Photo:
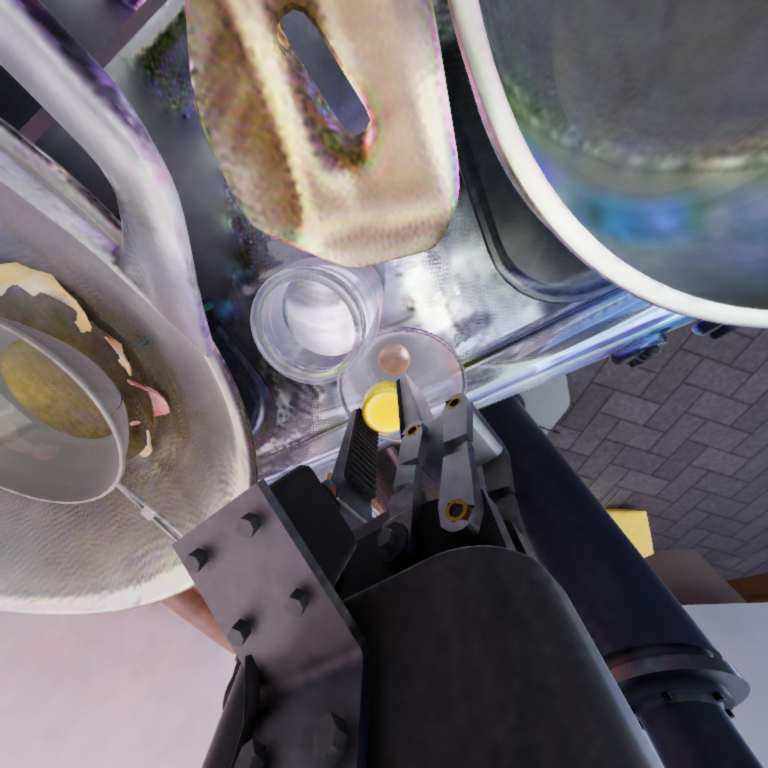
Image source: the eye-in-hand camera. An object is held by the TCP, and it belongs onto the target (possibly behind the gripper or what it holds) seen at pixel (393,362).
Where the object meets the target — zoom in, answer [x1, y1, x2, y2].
[320, 330, 450, 460]
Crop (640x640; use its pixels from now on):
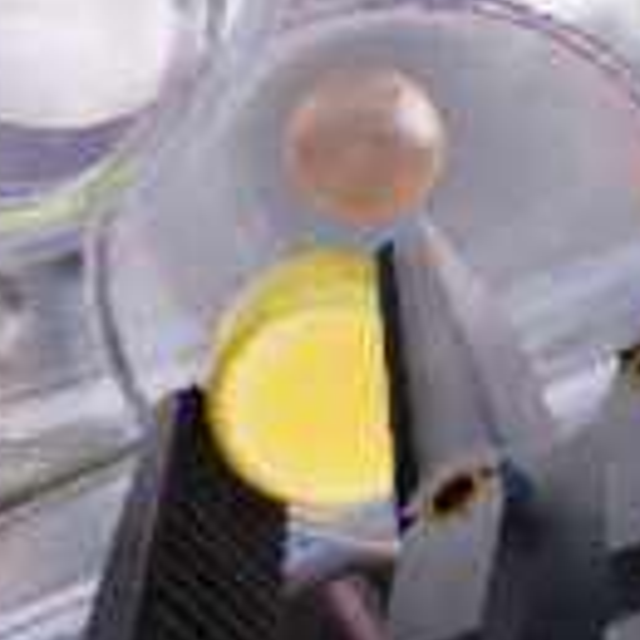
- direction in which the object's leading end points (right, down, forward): [-0.03, -0.42, 0.91]
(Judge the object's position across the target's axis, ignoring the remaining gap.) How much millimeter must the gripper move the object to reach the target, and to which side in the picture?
3.3 mm to the right
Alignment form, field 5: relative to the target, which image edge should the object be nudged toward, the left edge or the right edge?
Right edge
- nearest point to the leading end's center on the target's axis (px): (359,248)
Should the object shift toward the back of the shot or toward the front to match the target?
Toward the front
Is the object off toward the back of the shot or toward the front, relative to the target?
Toward the back
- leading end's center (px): (327,356)
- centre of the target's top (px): (363,161)
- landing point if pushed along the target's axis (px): (335,258)
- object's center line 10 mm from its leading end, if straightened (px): (324,394)
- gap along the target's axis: 31.1 mm
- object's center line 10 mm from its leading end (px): (330,393)
